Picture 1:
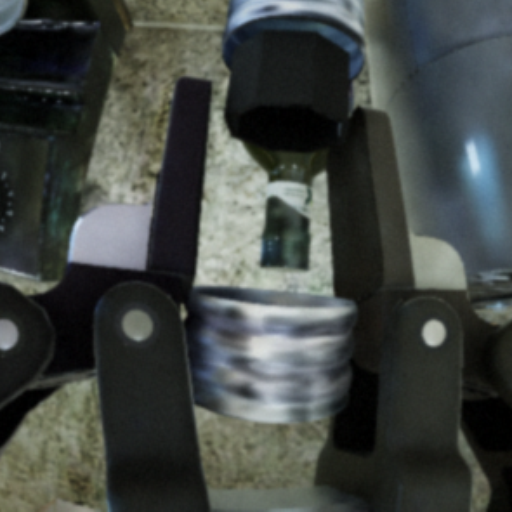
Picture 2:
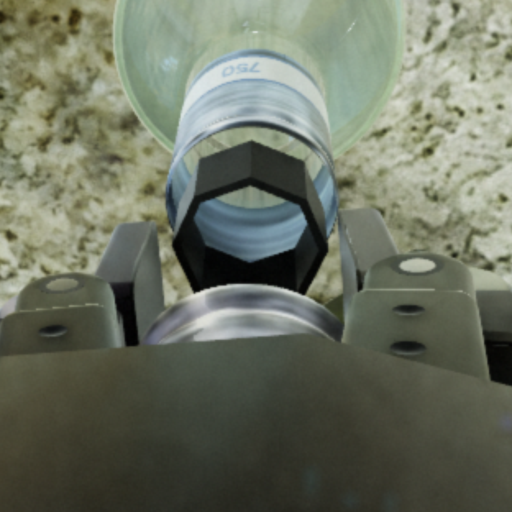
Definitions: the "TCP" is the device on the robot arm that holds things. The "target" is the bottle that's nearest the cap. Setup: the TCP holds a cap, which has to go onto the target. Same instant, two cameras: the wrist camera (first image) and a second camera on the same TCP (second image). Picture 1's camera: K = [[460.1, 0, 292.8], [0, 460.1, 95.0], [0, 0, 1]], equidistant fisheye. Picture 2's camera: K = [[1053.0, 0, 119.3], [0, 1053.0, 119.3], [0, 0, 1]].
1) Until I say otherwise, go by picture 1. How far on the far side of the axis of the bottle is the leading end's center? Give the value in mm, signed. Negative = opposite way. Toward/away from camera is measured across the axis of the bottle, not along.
1.9
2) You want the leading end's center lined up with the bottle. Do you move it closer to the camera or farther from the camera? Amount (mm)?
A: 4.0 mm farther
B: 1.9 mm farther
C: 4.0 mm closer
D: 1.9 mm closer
D
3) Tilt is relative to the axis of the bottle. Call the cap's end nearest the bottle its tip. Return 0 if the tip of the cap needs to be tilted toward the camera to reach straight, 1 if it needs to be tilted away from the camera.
1
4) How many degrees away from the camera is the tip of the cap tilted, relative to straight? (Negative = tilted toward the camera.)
-8°
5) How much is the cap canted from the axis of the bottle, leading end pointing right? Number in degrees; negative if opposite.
1
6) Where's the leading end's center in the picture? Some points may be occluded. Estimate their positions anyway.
(271, 296)
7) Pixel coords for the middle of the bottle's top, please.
(287, 130)
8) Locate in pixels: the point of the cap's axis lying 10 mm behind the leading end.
(266, 351)
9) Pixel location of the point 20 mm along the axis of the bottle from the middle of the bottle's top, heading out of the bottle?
(278, 236)
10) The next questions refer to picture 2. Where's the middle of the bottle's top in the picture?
(249, 247)
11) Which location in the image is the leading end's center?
(247, 371)
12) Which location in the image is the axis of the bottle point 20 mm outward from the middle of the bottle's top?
(247, 315)
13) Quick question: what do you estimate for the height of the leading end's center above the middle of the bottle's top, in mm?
30.5
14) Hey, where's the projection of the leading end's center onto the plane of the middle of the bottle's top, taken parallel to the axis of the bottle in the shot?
(251, 258)
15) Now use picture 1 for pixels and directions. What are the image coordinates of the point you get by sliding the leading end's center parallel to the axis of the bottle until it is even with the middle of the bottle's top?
(285, 134)
